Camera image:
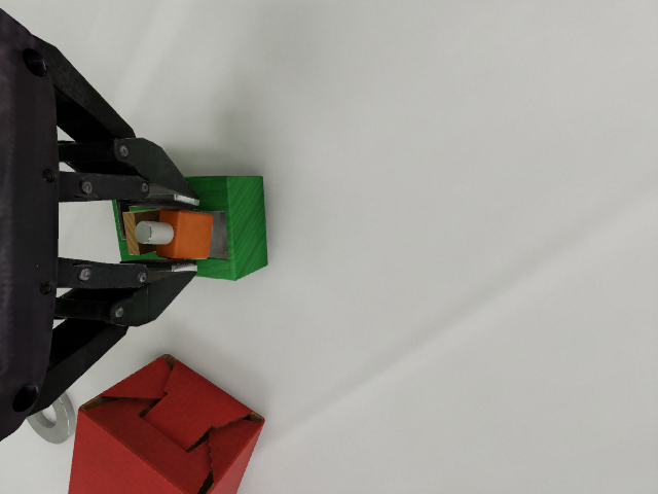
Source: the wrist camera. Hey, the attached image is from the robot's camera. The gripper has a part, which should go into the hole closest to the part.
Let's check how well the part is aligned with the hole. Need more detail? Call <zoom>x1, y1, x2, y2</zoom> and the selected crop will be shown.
<zoom>110, 160, 260, 310</zoom>
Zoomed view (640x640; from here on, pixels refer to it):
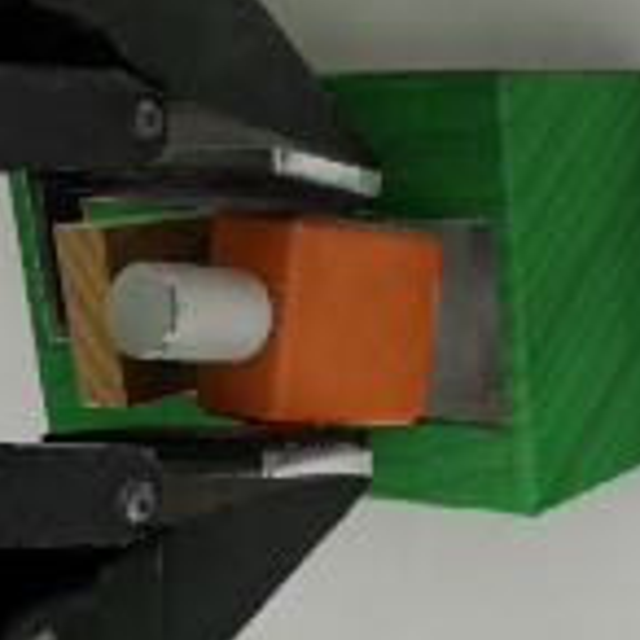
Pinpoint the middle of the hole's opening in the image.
(443, 322)
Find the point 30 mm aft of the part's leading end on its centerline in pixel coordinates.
(190, 312)
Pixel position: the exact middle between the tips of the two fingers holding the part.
(271, 316)
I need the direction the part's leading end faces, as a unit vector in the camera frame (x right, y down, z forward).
[0.36, 0.00, 0.93]
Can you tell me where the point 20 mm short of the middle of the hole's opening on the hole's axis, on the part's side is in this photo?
(324, 351)
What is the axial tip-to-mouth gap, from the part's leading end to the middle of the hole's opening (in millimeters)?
3.8 mm
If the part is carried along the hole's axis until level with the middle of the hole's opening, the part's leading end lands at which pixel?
(419, 317)
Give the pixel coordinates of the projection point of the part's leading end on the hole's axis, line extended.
(422, 327)
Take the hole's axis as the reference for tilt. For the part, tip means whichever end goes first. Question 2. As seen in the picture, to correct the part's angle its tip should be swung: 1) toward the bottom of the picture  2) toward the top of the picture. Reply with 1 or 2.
2
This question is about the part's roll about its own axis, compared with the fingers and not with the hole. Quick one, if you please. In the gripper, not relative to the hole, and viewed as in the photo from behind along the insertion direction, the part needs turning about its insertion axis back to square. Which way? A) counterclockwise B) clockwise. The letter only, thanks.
A
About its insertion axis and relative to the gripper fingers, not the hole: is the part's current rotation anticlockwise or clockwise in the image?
clockwise
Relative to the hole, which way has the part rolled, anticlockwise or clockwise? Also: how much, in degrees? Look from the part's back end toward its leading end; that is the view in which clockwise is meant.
Clockwise, 5 deg
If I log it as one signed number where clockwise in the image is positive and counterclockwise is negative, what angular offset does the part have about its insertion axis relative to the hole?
5°
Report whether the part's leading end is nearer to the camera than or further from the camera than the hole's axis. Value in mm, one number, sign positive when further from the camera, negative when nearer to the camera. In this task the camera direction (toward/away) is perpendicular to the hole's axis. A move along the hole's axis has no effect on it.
3.6
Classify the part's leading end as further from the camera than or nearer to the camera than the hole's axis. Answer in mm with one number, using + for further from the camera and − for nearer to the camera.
3.6
